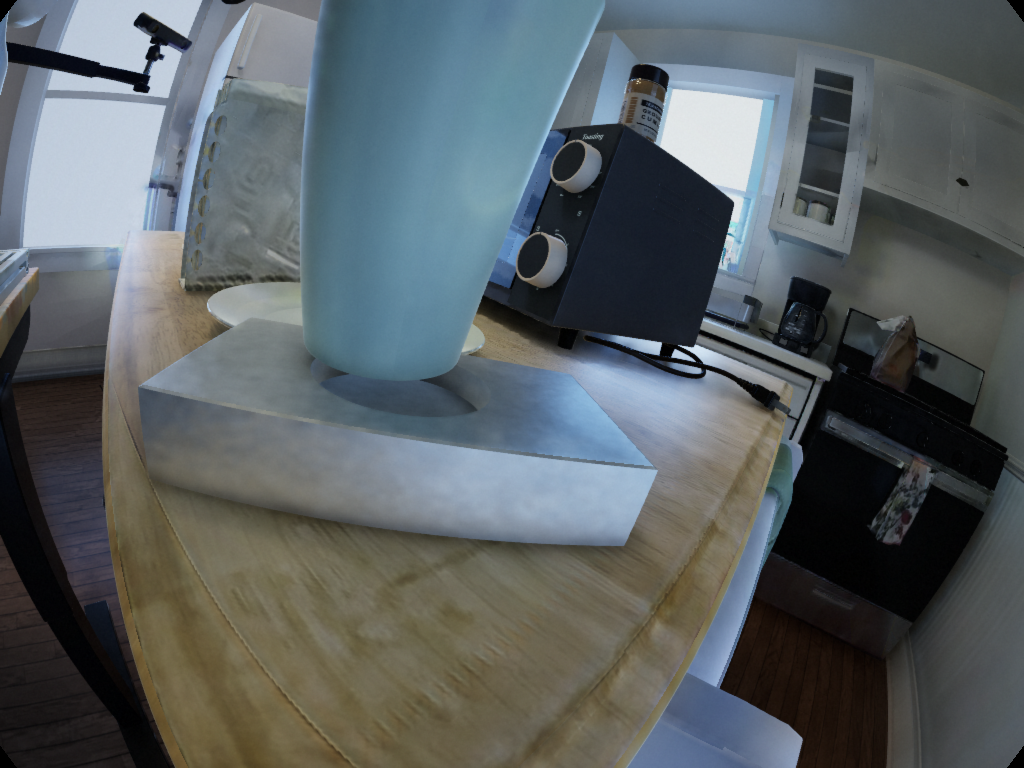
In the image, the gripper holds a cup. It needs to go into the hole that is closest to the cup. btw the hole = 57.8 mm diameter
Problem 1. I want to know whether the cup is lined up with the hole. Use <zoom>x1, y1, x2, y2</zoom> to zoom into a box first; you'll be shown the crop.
<zoom>40, 0, 660, 620</zoom>
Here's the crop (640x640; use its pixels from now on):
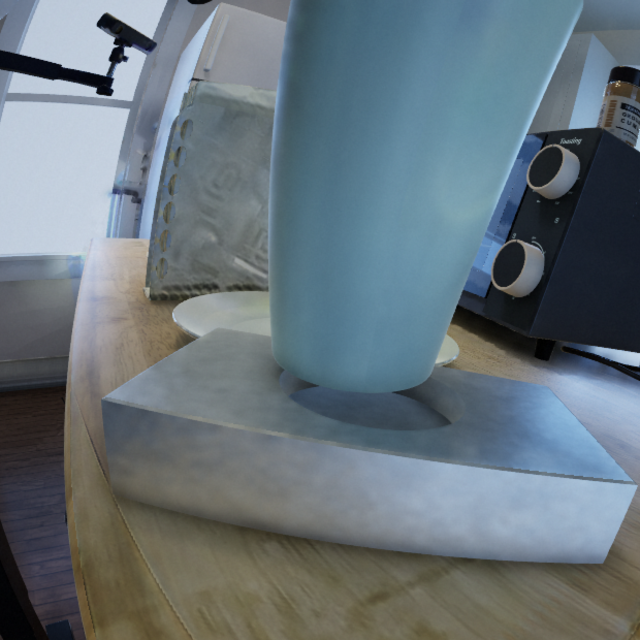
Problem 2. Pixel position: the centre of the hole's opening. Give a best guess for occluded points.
[373, 388]
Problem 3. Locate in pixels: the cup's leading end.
[352, 356]
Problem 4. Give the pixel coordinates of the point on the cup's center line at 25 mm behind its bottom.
[364, 283]
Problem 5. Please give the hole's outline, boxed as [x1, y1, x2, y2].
[279, 358, 465, 430]
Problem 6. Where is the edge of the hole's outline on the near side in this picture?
[370, 427]
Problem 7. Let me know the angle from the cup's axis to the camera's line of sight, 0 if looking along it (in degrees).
68
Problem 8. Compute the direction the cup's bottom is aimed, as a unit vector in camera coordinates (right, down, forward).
[-0.24, 0.88, 0.40]
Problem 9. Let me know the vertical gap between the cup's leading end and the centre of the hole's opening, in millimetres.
4.4
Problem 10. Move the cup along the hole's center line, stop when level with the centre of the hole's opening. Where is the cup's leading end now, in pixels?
[350, 368]
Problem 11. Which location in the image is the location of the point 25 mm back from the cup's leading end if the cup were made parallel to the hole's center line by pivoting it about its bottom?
[365, 282]
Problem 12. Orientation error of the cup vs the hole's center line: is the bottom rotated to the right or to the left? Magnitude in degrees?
1° right
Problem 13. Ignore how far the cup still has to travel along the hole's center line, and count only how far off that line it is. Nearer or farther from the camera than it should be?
farther
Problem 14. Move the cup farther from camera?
No
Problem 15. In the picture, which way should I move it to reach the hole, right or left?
right
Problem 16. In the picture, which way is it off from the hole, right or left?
left
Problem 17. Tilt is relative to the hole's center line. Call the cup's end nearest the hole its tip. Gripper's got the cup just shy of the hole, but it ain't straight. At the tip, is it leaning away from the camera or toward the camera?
Away
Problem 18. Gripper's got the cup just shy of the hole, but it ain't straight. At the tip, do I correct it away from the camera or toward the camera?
Toward
